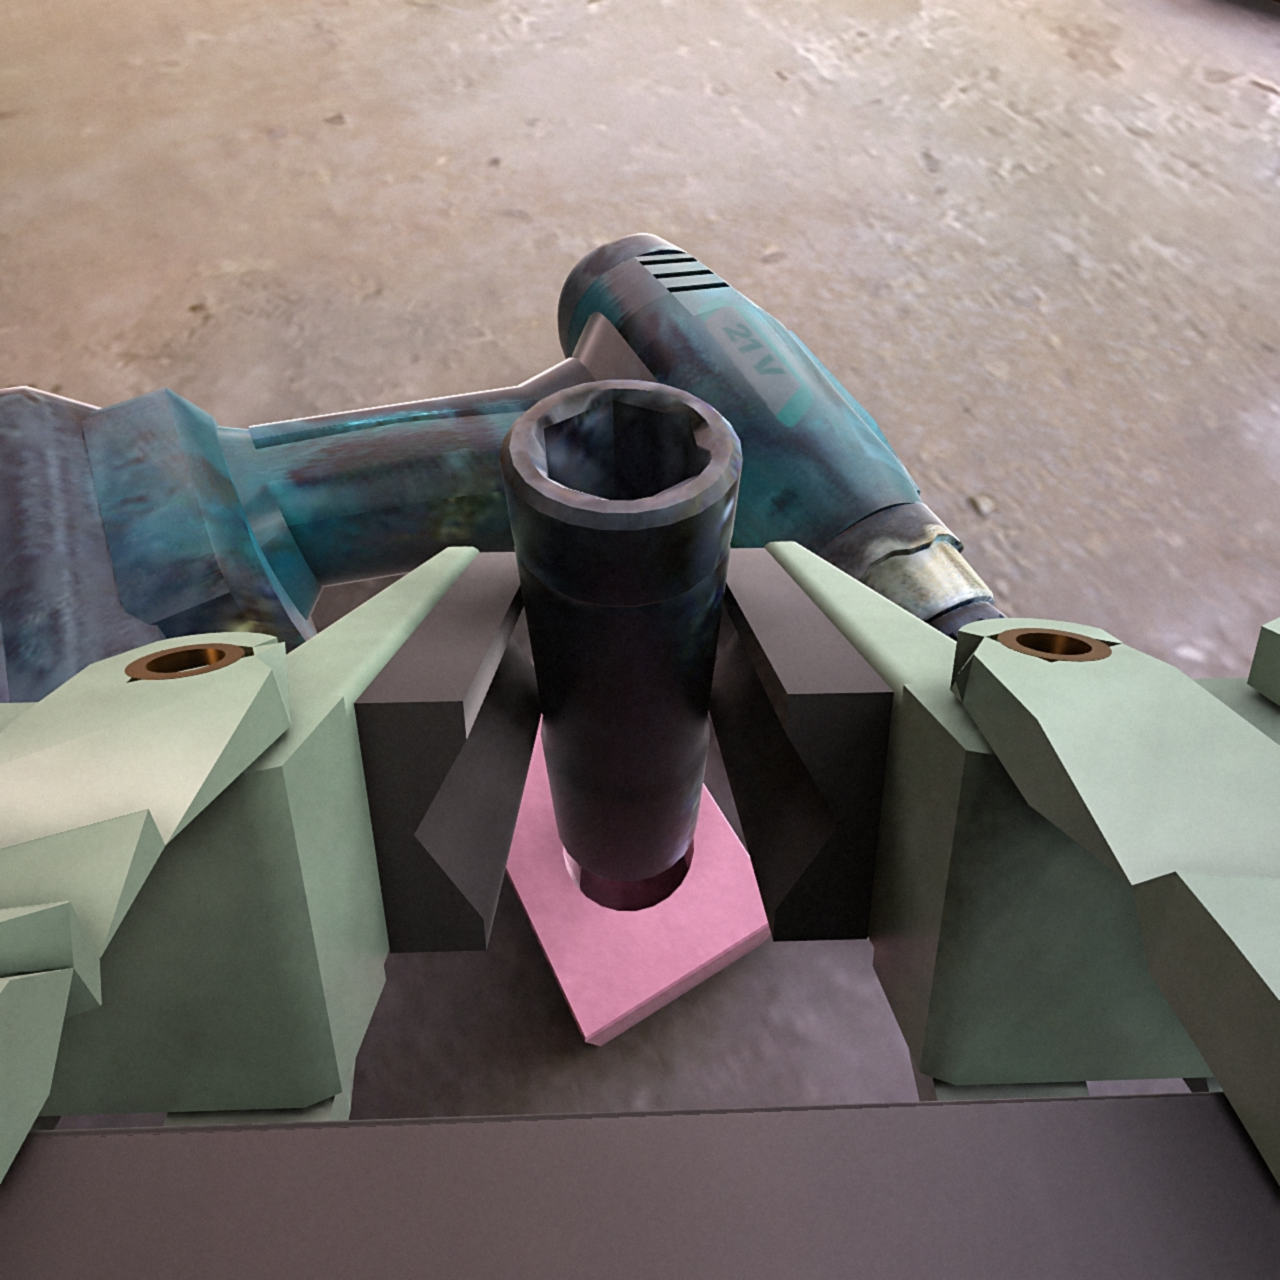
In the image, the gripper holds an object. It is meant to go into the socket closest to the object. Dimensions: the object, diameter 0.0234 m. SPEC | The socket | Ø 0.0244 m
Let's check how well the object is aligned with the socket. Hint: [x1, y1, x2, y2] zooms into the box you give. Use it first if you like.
[230, 300, 930, 1000]
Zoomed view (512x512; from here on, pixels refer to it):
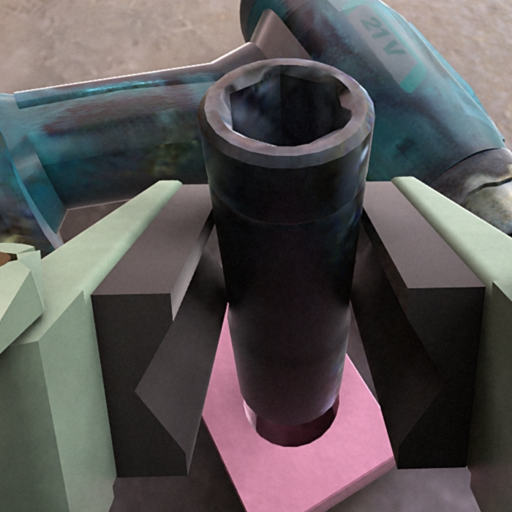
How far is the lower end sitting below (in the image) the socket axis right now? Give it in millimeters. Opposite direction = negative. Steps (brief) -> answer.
Lower end at [290, 378], socket at [291, 396]
Gap along the axis ≈ 16.6 mm
Pushed straight in, it lands at [293, 396]
Its miss has a component of 0.4 px up in the image
Scale that way ≈ 3.92 px/mm
Offset = 0.4 / 3.92 = 0.1 mm
Answer: -0.1
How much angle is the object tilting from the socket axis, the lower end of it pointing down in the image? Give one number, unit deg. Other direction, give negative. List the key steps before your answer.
Lower end at [290, 378]
50 mm back along its center line: [288, 234]
If it were straight, that would be at [275, 282]
The difference has a component of 50.6 px up in the image
At about 5.69 px/mm, that's 50.6 / 5.69 = 8.9 mm
Its top leans asin(8.9 / 50) = 10° that way, so its lower end points down in the image
Answer: 10
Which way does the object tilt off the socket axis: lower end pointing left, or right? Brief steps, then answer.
Lower end at [290, 378]
50 mm back along its center line: [288, 234]
If it were straight, that would be at [275, 282]
The difference has a component of 11.2 px right
At about 6.47 px/mm, that's 11.2 / 6.47 = 1.7 mm
Its top leans asin(1.7 / 50) = 2° that way, so its lower end points left
Answer: left
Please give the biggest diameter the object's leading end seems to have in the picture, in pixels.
103 px
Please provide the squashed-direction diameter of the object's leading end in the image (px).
94 px
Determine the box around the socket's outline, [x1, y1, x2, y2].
[243, 351, 339, 447]
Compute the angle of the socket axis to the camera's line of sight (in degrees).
15°
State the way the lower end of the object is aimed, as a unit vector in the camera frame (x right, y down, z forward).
[-0.01, 0.64, 0.77]
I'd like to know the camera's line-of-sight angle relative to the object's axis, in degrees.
26°
